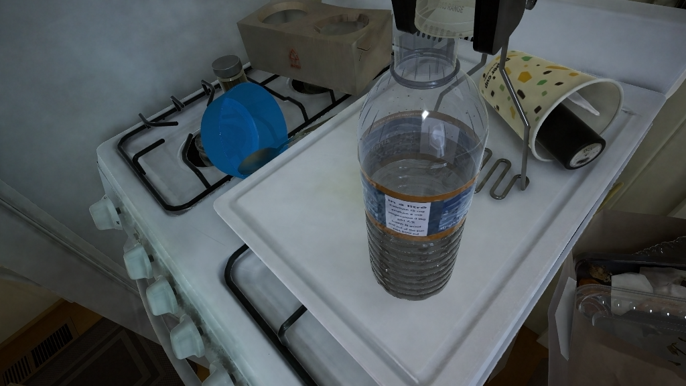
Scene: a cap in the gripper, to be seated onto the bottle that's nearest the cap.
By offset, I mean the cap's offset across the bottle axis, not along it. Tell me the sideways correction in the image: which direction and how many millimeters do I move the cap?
Left, 9 mm
